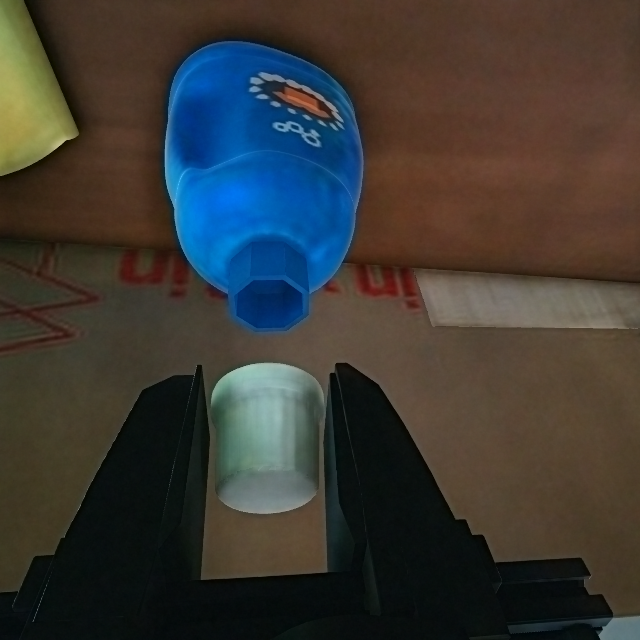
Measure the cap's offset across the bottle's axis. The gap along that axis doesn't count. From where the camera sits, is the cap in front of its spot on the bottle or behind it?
behind
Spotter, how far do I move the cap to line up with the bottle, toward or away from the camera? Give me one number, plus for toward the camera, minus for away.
+12.5 mm
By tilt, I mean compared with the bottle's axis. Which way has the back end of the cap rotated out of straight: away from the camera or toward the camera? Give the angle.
Toward the camera, 3°
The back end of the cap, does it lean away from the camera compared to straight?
No
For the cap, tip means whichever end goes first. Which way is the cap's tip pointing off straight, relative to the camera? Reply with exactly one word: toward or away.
away
